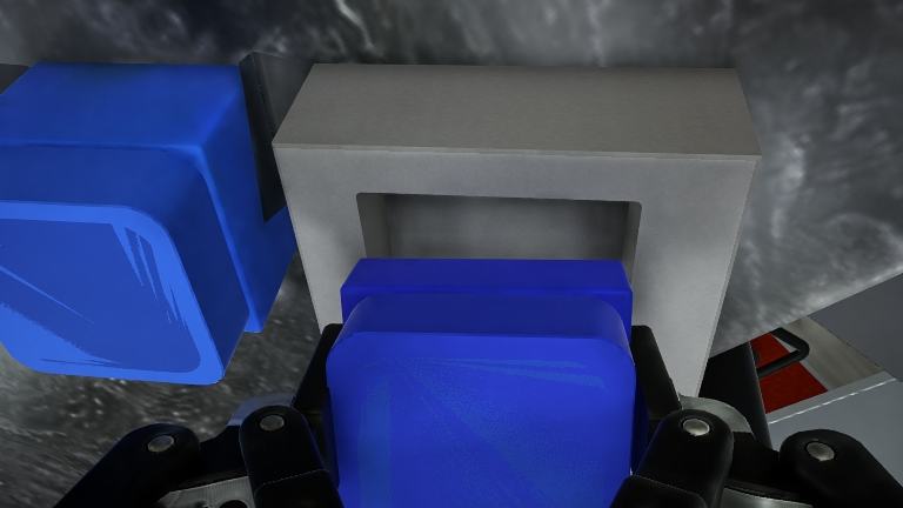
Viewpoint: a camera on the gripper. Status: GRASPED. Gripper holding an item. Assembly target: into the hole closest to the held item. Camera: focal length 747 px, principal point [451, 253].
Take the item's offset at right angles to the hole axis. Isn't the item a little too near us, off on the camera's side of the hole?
No
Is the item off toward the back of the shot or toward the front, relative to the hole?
Toward the back
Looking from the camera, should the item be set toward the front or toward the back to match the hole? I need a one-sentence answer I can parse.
It should be set toward the front.
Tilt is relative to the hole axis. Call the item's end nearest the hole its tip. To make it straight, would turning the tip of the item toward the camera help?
Yes
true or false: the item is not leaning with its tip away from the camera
false
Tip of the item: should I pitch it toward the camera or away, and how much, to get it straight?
Toward, 23°
